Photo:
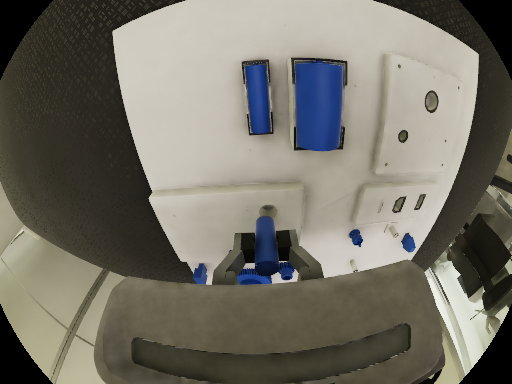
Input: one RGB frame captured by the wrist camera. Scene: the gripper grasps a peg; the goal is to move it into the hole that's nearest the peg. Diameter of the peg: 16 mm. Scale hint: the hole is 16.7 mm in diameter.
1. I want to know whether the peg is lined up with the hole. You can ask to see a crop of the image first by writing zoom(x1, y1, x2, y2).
zoom(220, 170, 330, 280)
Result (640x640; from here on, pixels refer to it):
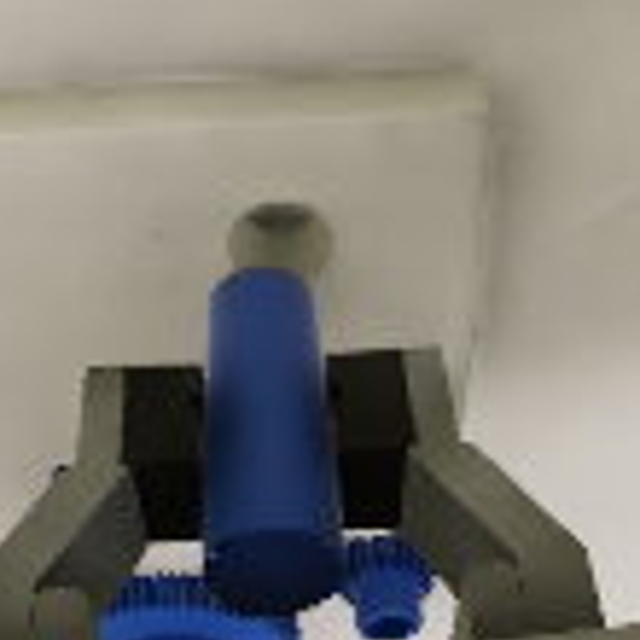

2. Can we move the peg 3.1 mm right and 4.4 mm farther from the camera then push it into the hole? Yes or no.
No. Swing the peg's back end 6° farther from the camera, pivoting on its leading end. Then make that move, and guide it straight in.
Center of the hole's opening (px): [280, 244]
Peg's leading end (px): [262, 309]
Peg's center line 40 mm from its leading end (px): [271, 517]
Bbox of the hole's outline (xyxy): [228, 203, 333, 283]
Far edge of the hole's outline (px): [281, 283]
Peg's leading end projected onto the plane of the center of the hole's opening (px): [260, 223]
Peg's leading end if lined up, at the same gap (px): [284, 330]
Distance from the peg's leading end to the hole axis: 5.4 mm
